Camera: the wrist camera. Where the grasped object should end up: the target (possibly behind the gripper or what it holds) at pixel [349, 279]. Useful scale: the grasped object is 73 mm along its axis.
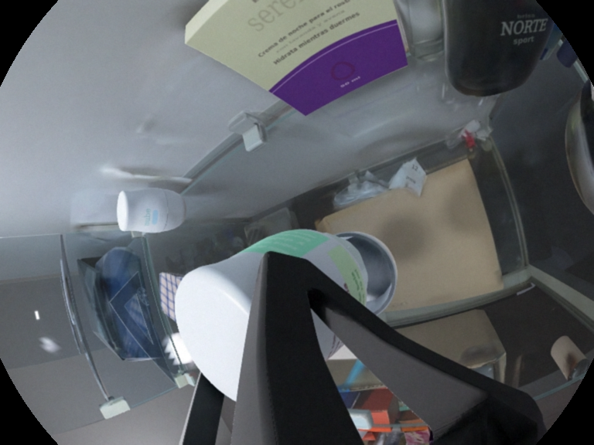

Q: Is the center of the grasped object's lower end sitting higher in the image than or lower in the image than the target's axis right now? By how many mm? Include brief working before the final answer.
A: Leading end at [324, 275], target at [349, 279]
Gap along the axis ≈ 13.5 mm
Pushed straight in, it lands at [334, 270]
Its miss has a component of 7.2 px toward the top of the picture
Scale that way ≈ 1.68 px/mm
Offset = 7.2 / 1.68 = 4.3 mm
Final answer: Higher, 4.3 mm

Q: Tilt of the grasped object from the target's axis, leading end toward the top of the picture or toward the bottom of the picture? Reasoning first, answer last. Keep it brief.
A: Leading end at [324, 275]
50 mm back along its center line: [266, 318]
If it were straight, that would be at [262, 310]
The difference has a component of 6.5 px toward the bottom of the picture
At about 2.58 px/mm, that's 6.5 / 2.58 = 2.5 mm
Its tail end leans asin(2.5 / 50) = 3° that way, so its leading end points toward the top of the picture
Final answer: Up

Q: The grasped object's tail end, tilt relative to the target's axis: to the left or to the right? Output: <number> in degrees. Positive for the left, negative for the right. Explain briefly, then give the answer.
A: Leading end at [324, 275]
50 mm back along its center line: [266, 318]
If it were straight, that would be at [262, 310]
The difference has a component of 4.1 px to the right
At about 2.4 px/mm, that's 4.1 / 2.4 = 1.7 mm
Its tail end leans asin(1.7 / 50) = 2° that way, so its leading end points to the left
Final answer: -2

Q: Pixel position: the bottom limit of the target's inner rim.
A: [346, 317]

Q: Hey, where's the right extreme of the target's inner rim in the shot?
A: [391, 283]

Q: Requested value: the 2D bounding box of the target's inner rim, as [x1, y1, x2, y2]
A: [311, 236, 391, 317]

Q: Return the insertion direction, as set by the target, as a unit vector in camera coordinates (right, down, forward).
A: [0.52, -0.04, 0.85]

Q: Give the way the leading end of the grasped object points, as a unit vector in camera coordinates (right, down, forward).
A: [0.49, -0.09, 0.86]

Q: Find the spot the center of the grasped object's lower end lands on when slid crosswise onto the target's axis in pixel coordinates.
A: [340, 286]
